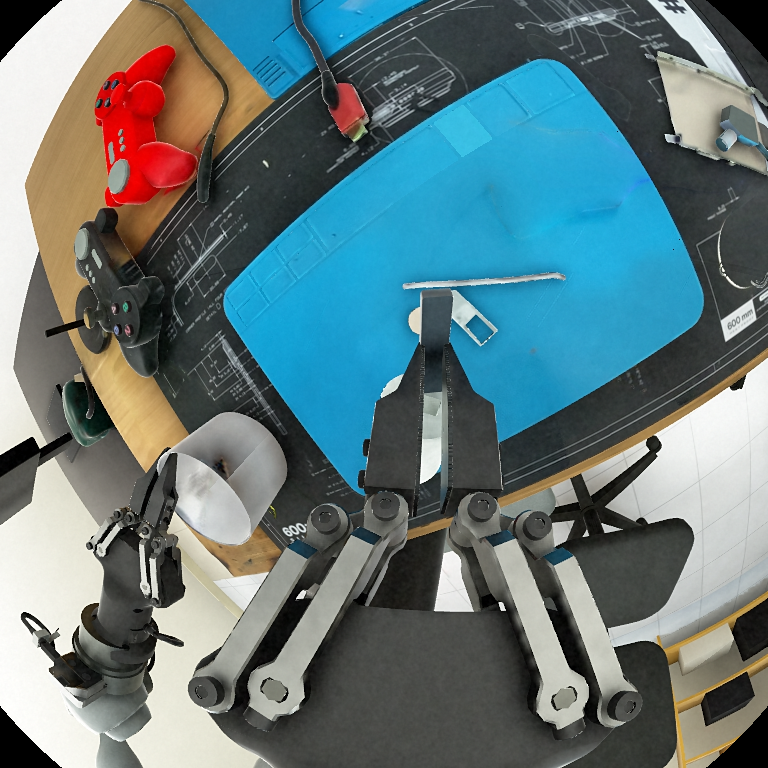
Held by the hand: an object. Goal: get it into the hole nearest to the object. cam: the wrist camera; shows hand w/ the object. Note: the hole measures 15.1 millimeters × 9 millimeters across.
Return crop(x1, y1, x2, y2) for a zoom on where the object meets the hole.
crop(340, 310, 490, 460)
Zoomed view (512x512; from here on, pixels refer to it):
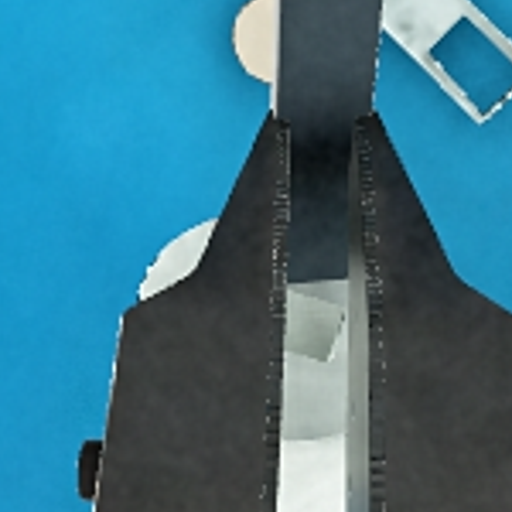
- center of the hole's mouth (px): (280, 317)
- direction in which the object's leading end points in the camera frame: [0.06, 0.61, 0.79]
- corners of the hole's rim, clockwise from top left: (231, 273), (346, 307), (331, 364), (211, 328)

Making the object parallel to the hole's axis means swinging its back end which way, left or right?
right
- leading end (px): (309, 270)
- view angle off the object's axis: 37°
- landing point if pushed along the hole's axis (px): (301, 299)
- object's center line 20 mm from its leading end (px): (317, 158)

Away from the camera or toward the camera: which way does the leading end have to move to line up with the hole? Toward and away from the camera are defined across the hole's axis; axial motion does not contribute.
toward

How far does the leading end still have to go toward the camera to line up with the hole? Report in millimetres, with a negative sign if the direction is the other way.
3.6

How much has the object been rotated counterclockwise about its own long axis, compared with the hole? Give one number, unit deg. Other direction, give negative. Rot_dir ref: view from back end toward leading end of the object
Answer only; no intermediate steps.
21

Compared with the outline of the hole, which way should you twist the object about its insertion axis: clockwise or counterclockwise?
Twist it clockwise.

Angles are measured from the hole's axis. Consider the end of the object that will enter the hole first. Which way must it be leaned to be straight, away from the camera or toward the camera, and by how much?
Toward the camera, 3°

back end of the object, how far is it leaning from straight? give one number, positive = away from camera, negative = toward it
-3°
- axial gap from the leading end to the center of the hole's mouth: 6.0 mm

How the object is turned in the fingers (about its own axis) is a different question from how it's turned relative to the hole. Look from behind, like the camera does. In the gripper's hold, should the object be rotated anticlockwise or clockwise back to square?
It should be rotated clockwise by 8 degrees.
